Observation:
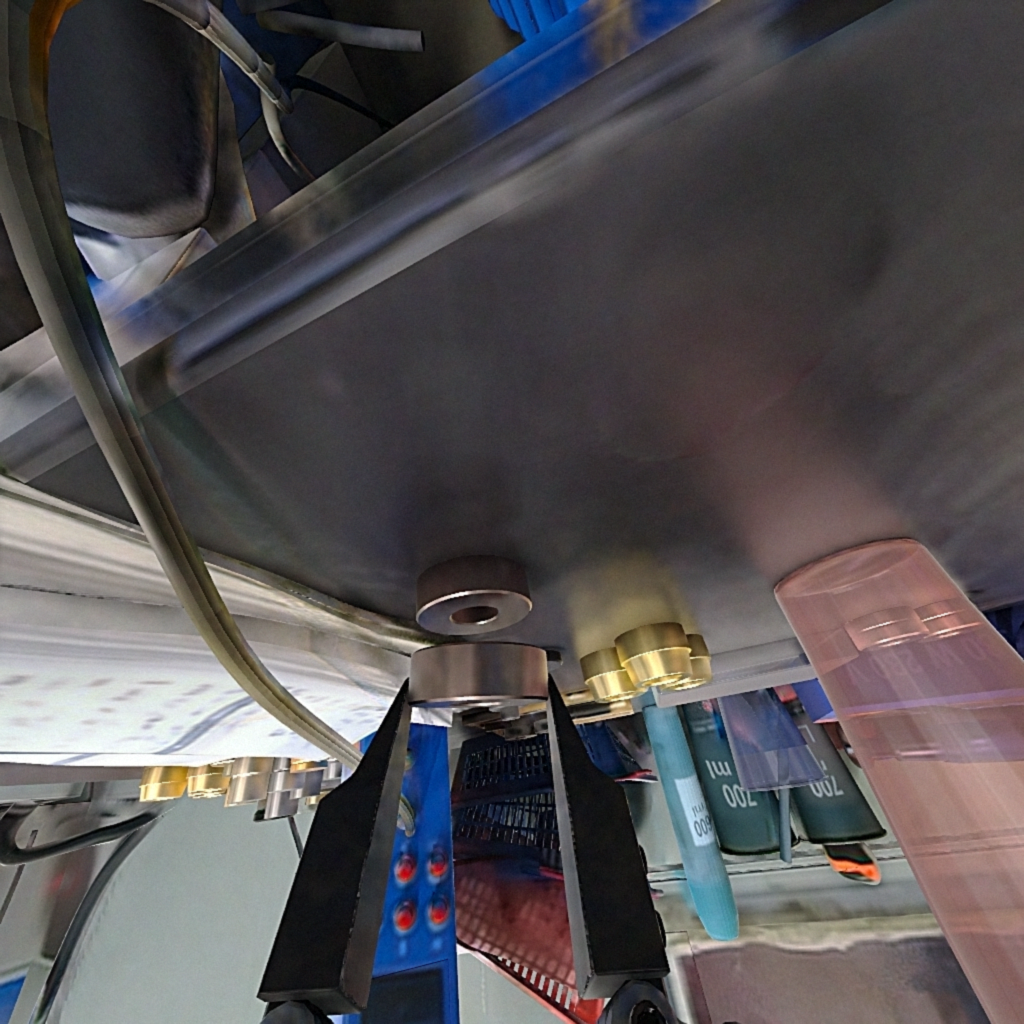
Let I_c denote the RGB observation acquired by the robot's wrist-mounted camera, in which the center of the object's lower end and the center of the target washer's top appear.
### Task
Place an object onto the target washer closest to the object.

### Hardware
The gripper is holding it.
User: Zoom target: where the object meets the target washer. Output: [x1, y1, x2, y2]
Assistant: [340, 510, 580, 750]
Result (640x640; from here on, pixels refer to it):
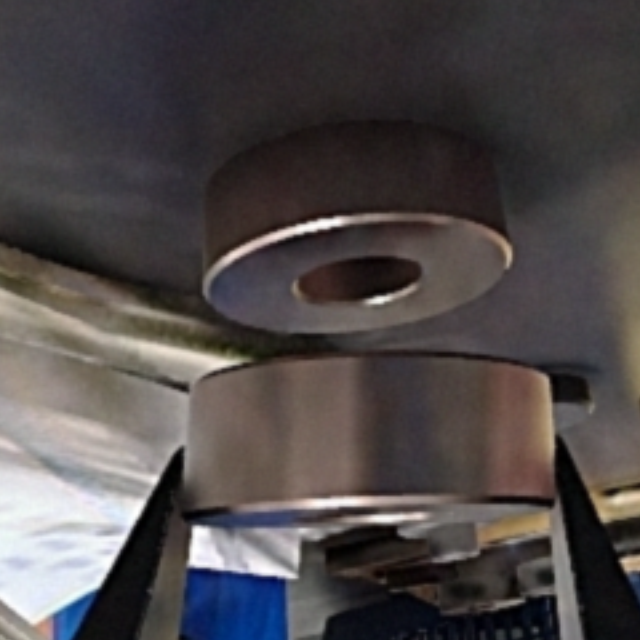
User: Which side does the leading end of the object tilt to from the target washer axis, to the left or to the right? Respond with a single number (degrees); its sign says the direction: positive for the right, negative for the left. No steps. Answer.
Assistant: 6
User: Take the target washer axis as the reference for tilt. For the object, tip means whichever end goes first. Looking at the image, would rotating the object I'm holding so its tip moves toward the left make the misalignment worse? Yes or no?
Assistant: No
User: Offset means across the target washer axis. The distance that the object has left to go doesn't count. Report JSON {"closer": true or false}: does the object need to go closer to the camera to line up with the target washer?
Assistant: {"closer": false}
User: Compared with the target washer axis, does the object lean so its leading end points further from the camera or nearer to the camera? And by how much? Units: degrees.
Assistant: Nearer, 6 degrees
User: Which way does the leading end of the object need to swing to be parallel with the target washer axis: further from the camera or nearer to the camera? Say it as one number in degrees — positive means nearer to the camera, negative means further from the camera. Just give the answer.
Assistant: -6
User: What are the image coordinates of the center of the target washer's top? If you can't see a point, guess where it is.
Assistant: x=360, y=283
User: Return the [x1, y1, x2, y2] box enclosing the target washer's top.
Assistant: [201, 219, 512, 334]
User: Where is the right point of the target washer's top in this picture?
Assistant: x=513, y=264
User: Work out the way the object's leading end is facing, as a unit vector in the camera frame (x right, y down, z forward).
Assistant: [-0.04, -0.88, 0.48]
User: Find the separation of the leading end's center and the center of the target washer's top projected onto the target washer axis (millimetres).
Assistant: 15.8 mm
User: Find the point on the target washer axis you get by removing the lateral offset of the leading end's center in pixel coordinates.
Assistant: x=372, y=408
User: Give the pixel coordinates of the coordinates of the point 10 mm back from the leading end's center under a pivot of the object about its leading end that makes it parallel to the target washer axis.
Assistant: x=380, y=478
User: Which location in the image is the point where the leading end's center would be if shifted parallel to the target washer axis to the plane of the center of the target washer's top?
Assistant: x=359, y=250
